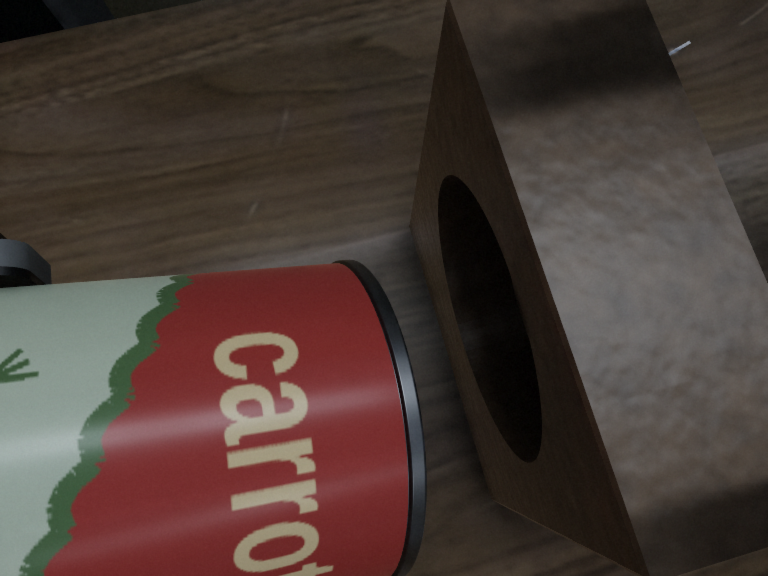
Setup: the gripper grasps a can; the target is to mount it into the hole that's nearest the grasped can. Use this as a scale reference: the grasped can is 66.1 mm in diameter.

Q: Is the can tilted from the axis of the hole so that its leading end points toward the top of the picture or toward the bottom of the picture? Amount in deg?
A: down, 7 degrees
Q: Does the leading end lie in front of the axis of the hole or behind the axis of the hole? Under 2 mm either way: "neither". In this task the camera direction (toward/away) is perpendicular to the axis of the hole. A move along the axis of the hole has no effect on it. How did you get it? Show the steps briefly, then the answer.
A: Leading end at [362, 413], hole at [481, 317]
Gap along the axis ≈ 32.4 mm
Pushed straight in, it lands at [506, 373]
Its miss has a component of 7.4 px toward the viewer
Scale that way ≈ 0.98 px/mm
Offset = 7.4 / 0.98 = 7.6 mm
=> in front
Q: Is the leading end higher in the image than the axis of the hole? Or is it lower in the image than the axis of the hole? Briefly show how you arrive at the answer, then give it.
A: Leading end at [362, 413], hole at [481, 317]
Gap along the axis ≈ 32.4 mm
Pushed straight in, it lands at [506, 373]
Its miss has a component of 59.9 px toward the bottom of the picture
Scale that way ≈ 4.48 px/mm
Offset = 59.9 / 4.48 = 13.4 mm
=> lower
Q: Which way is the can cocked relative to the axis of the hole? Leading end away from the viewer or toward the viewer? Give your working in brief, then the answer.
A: If it were straight, the can would be seen about 90° from end-on
It's seen about 73° from end-on
Its tail end leans 90 - 73 = 17° toward the viewer, so its leading end points away from the viewer
=> away
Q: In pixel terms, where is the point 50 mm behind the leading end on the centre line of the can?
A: [108, 455]
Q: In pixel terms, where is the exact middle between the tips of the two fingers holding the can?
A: [42, 465]
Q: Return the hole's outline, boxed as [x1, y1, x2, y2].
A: [438, 175, 541, 462]
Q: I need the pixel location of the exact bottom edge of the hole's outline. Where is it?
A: [524, 461]
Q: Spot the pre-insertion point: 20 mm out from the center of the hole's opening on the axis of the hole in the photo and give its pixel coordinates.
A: [399, 340]
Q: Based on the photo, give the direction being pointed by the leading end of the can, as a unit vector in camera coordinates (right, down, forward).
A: [0.93, -0.08, 0.35]
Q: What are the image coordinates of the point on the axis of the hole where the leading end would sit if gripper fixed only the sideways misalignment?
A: [347, 354]
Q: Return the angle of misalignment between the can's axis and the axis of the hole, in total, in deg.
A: 19 degrees
